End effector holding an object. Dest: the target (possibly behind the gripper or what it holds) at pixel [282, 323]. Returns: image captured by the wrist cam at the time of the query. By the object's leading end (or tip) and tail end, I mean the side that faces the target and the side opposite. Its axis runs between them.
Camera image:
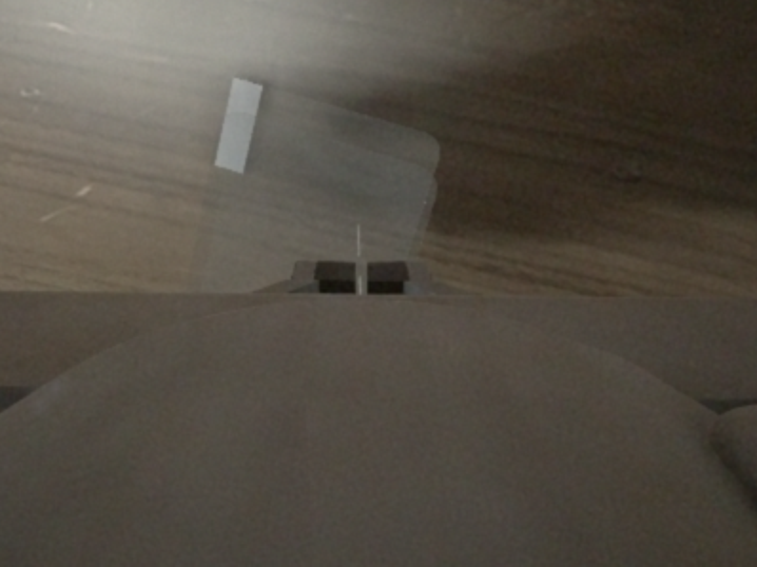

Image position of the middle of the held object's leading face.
(270, 378)
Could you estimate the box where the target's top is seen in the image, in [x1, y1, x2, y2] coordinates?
[153, 75, 447, 528]
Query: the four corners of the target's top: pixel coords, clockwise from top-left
(233, 75), (447, 136), (323, 528), (153, 470)
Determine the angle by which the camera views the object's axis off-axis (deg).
39.1 degrees
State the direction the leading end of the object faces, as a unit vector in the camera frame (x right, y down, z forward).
[0.24, -0.25, 0.94]
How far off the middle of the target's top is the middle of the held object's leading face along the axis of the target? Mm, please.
25.1 mm
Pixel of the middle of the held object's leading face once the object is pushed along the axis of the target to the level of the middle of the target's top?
(289, 328)
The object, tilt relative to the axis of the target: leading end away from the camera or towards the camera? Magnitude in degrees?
Away, 1.3 degrees
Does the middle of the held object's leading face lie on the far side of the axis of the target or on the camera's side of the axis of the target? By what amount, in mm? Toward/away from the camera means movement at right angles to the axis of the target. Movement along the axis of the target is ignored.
Far side, 0.4 mm
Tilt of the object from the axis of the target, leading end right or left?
Right
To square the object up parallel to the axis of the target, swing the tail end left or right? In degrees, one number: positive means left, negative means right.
-4.5
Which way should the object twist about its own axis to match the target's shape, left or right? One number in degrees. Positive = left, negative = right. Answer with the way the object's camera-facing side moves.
-0.8
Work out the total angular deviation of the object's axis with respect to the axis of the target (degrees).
4.6 degrees
